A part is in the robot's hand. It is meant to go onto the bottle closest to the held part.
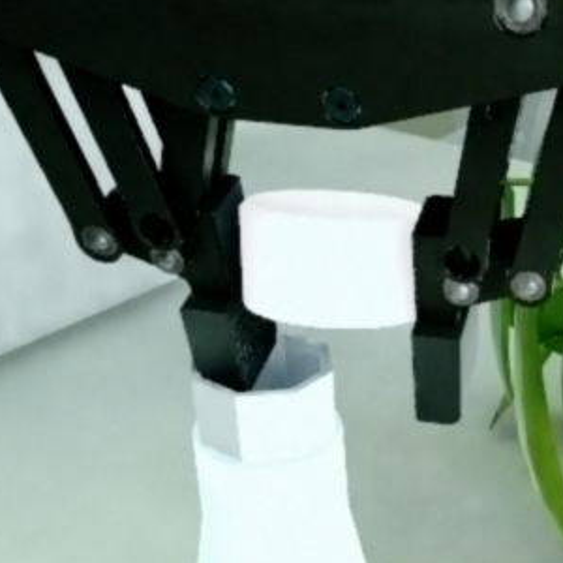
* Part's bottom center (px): (338, 303)
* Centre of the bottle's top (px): (261, 361)
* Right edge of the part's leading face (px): (428, 305)
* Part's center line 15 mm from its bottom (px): (337, 210)
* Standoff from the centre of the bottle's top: 11.6 mm
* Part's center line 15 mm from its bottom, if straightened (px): (334, 214)
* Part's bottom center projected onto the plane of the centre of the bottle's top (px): (340, 365)

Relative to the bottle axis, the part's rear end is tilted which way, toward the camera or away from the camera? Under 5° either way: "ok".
Away

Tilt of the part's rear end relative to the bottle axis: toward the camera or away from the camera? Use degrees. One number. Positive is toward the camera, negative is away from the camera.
-10

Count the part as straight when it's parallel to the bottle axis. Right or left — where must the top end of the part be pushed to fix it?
It must be pushed to the left.

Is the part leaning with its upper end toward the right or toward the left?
Its upper end is leaning toward the right.
